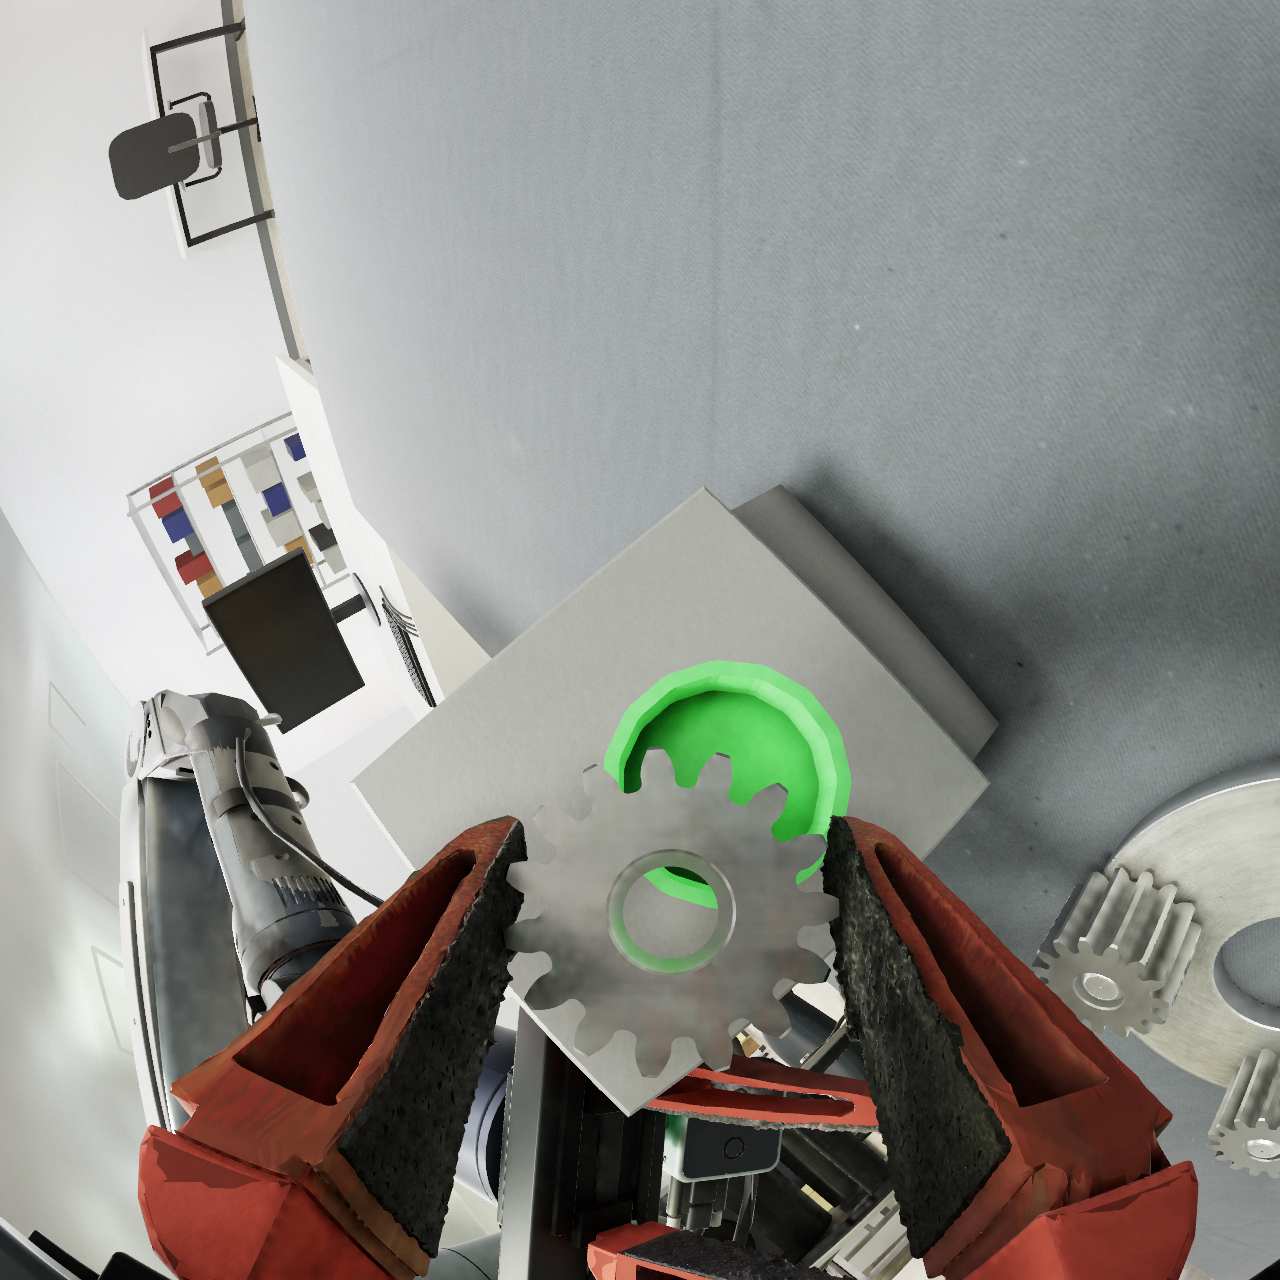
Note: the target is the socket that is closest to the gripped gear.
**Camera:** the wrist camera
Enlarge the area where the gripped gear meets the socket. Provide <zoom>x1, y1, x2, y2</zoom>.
<zoom>360, 480, 1050, 1170</zoom>
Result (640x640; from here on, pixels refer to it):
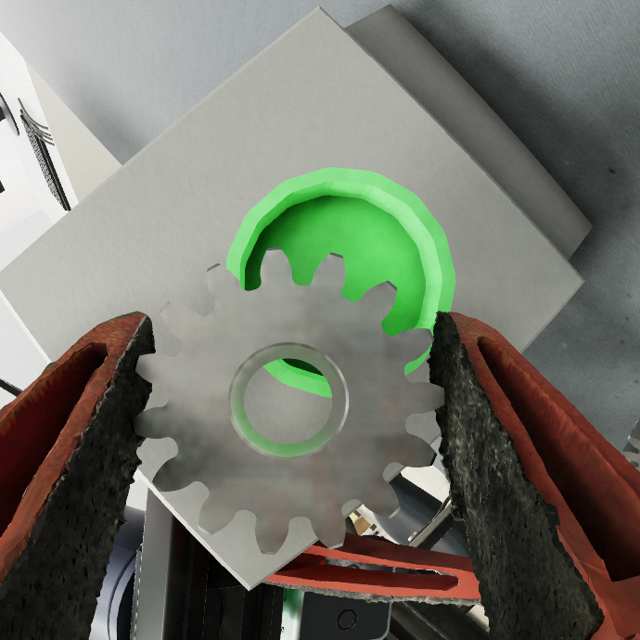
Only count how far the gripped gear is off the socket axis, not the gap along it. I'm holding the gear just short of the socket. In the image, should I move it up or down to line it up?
up
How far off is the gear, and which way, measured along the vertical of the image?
22.2 mm toward the bottom
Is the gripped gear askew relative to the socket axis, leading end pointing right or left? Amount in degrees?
0 deg
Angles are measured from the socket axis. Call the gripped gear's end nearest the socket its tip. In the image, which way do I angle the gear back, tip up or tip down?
Tip up
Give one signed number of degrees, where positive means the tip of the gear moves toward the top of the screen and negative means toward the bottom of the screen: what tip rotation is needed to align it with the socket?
8
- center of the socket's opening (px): (342, 281)
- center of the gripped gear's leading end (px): (288, 401)
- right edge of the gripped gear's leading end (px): (410, 396)
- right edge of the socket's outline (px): (442, 277)
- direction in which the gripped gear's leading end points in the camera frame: [0.05, 0.41, 0.91]
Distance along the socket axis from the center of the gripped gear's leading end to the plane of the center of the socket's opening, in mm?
Hard to tell when looking along the axis: about 16 to 29 mm. A side view would settle it.
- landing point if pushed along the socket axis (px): (287, 386)
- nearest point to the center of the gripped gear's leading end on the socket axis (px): (353, 273)
